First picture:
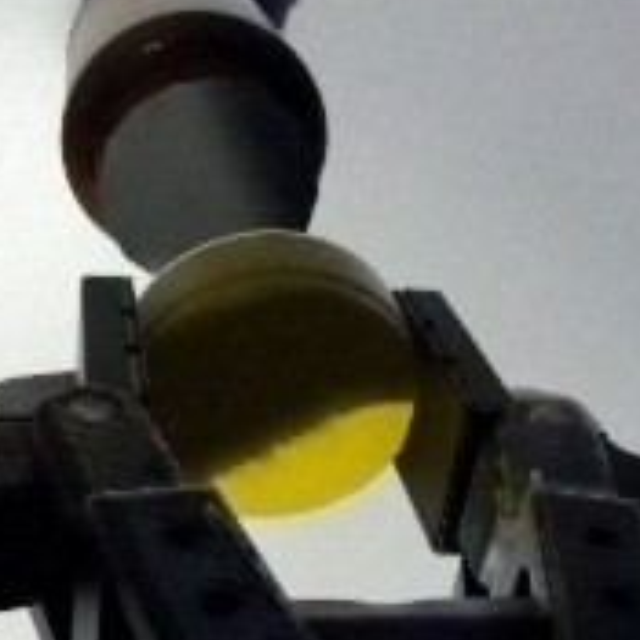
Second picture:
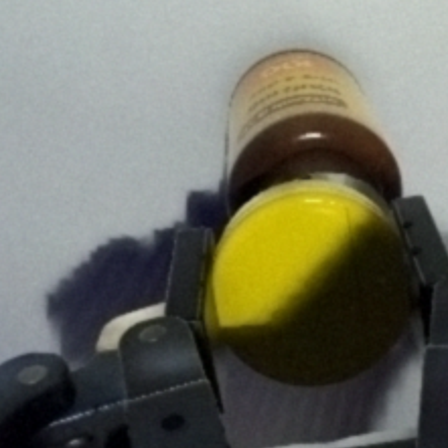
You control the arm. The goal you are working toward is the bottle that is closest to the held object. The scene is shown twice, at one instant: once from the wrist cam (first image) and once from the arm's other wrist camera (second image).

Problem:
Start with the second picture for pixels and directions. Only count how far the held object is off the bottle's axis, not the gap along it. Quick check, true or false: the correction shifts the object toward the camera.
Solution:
False

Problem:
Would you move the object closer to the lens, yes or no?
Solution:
No

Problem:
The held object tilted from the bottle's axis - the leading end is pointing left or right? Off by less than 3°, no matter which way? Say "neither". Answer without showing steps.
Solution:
neither

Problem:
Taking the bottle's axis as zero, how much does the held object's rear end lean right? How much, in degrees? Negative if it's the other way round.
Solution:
0

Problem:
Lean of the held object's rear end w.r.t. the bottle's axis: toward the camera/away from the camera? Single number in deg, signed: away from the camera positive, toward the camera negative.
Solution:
-12
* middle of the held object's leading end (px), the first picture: (262, 349)
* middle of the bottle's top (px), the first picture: (209, 188)
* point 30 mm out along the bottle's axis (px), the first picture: (230, 255)
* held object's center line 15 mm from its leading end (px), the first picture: (275, 420)
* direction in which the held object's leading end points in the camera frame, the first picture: [0.03, -0.60, 0.80]
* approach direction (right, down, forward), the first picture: [0.04, -0.42, 0.91]
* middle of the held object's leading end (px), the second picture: (309, 272)
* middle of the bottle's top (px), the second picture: (324, 239)
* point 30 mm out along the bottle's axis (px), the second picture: (336, 299)
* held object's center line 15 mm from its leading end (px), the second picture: (312, 294)
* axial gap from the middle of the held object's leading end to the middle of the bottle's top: 36.5 mm
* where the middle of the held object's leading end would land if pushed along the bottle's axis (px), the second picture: (298, 202)
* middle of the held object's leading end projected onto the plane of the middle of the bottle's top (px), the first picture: (232, 253)

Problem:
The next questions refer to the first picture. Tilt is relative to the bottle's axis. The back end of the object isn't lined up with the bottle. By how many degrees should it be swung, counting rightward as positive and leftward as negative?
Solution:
+3°
